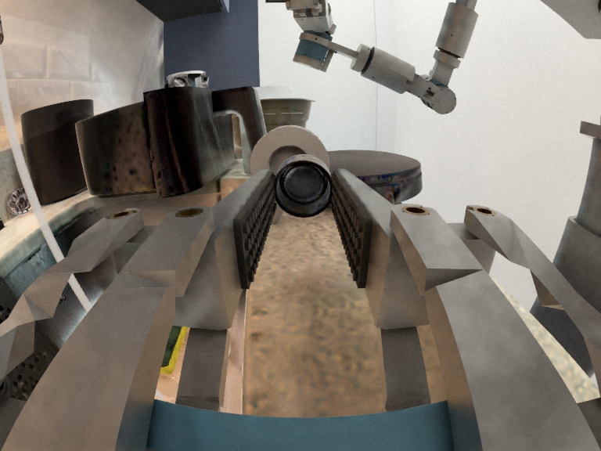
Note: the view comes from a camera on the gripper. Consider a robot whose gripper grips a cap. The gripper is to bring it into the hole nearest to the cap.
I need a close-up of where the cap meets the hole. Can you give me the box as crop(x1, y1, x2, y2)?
crop(240, 120, 350, 230)
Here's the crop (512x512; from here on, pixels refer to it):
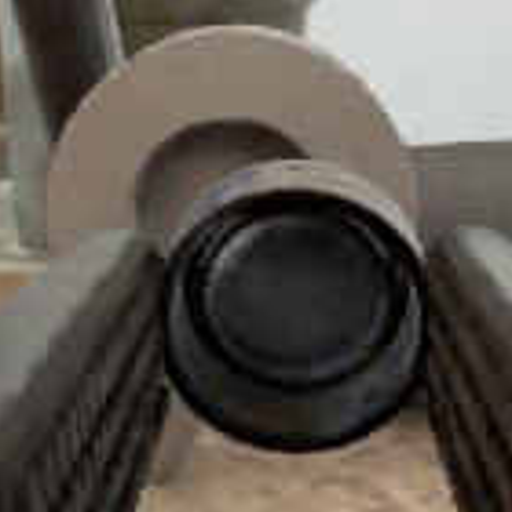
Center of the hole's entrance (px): [229, 217]
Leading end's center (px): [295, 282]
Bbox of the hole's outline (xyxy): [128, 118, 330, 312]
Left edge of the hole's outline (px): [128, 218]
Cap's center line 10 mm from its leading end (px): [295, 312]
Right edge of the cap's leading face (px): [426, 283]
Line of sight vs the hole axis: 12°
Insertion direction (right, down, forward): [0.01, -0.42, 0.91]
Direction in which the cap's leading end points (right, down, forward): [0.01, -0.48, 0.88]
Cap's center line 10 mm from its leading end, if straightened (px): [296, 306]
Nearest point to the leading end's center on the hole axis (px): [209, 305]
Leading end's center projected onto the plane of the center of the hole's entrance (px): [294, 199]
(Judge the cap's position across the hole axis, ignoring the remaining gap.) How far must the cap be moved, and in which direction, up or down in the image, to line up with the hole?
3 mm down
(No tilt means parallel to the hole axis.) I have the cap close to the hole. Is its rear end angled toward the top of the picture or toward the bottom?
Bottom
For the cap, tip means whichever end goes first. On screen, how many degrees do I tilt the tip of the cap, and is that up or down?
4°, down
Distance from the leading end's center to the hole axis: 10 mm
